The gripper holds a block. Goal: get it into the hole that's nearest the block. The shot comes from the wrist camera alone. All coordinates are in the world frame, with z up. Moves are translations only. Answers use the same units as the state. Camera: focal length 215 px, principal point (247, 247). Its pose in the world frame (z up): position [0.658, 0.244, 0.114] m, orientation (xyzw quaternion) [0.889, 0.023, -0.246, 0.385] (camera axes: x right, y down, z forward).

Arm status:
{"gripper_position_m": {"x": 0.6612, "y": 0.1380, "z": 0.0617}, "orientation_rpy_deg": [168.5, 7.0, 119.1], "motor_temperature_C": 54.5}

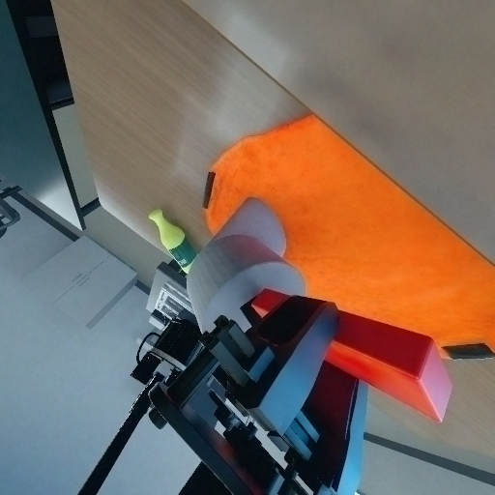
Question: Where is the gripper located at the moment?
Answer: {"x": 0.6612, "y": 0.1380, "z": 0.0617}

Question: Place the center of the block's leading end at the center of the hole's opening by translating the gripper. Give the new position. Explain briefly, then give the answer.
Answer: Now at {"x": 0.6612, "y": 0.1380, "z": 0.0617}
Move by {"x": -0.0082, "y": -0.0108, "z": 0.0002}
x: 0.6612 - 0.0082 = 0.6530
y: 0.1380 - 0.0108 = 0.1272
z: 0.0617 + 0.0002 = 0.0619
=> {"x": 0.6530, "y": 0.1272, "z": 0.0619}
